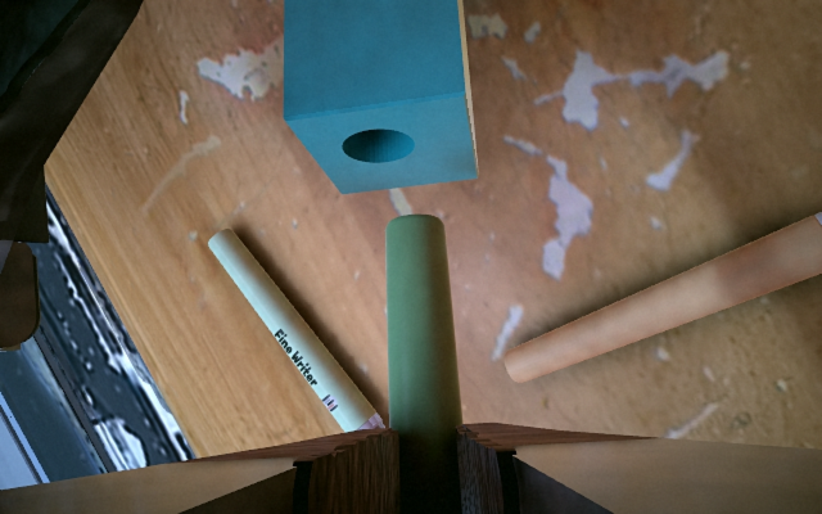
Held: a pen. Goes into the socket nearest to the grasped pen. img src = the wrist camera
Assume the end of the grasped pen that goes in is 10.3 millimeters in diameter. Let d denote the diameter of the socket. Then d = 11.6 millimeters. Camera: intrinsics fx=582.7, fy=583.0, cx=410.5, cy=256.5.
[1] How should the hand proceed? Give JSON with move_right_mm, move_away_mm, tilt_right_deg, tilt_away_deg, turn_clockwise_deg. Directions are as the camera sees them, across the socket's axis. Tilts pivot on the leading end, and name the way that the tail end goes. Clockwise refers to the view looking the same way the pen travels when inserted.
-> {"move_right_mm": -5.1, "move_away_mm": -1.8, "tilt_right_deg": 0, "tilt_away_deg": 1, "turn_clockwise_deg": 0}
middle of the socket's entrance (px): [378, 146]
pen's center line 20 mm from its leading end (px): [422, 350]
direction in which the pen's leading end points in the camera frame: [-0.05, -0.95, 0.30]
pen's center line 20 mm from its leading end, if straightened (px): [422, 350]
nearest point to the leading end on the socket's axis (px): [381, 220]
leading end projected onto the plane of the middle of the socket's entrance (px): [410, 150]
